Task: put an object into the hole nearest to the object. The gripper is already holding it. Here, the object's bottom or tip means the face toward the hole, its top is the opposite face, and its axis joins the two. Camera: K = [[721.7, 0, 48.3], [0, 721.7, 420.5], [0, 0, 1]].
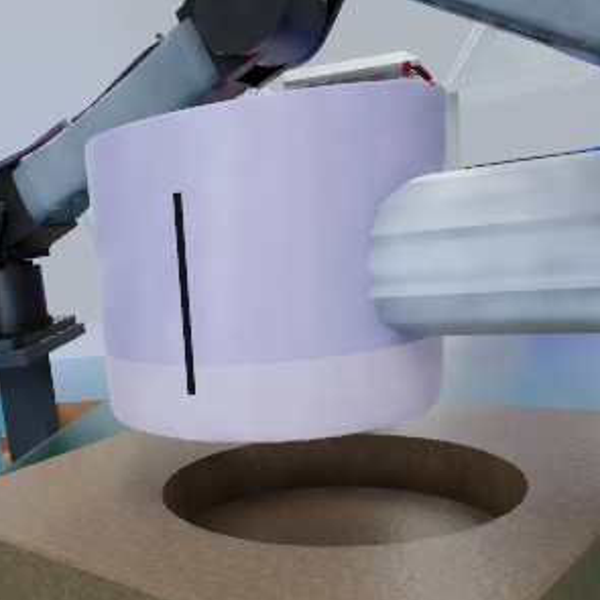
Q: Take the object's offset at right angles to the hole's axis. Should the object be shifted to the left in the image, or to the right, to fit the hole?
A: It should be shifted to the right.

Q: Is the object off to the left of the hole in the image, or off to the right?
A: It's off to the left.

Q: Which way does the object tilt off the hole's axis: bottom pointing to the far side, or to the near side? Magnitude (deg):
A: far side, 1°

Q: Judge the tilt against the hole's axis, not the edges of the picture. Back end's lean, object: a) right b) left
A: a

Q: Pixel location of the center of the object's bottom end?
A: x=266, y=401

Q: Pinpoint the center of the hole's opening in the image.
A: x=328, y=479

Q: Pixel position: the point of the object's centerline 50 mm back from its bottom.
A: x=253, y=145

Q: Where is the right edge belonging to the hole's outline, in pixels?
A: x=521, y=470

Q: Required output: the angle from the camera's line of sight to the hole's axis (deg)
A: 71°

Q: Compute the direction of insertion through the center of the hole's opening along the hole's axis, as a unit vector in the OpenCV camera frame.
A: [0.15, 0.97, 0.21]

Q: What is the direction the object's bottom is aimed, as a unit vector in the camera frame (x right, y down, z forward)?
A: [0.12, 0.96, 0.24]

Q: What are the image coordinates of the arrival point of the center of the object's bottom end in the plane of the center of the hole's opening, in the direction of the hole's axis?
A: x=273, y=483
